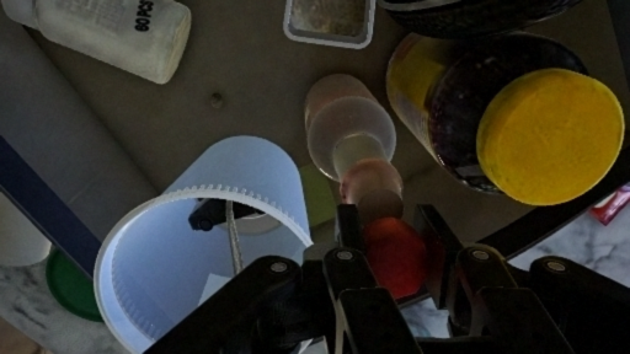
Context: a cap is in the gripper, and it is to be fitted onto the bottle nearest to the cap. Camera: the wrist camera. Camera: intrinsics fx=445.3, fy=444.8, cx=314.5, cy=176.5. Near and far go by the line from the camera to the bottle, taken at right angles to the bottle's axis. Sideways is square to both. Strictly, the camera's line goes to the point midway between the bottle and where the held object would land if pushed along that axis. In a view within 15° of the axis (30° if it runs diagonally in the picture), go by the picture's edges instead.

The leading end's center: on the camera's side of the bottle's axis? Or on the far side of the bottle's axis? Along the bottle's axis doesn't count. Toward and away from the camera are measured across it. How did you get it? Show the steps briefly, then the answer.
Leading end at [386, 248], bottle at [380, 210]
Gap along the axis ≈ 10.4 mm
Pushed straight on, it lands at [381, 234]
Its miss has a component of 22.7 px away from the camera
Scale that way ≈ 2.3 px/mm
Offset = 22.7 / 2.3 = 9.9 mm
Answer: far side
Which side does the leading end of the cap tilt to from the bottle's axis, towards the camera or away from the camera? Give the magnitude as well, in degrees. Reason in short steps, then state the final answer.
Leading end at [386, 248]
10 mm back along its center line: [391, 261]
If it were straight, that would be at [391, 263]
The difference has a component of 2.1 px towards the camera
At about 2.46 px/mm, that's 2.1 / 2.46 = 0.9 mm
Its tail end leans asin(0.9 / 10) = 5° that way, so its leading end points away from the camera
Answer: away, 5°
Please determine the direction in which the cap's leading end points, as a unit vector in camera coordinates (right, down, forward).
[-0.03, -0.29, 0.96]
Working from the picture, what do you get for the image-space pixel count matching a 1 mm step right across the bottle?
2.7
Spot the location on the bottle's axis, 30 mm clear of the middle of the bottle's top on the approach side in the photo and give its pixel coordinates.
[397, 252]
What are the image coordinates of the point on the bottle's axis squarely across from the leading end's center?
[385, 223]
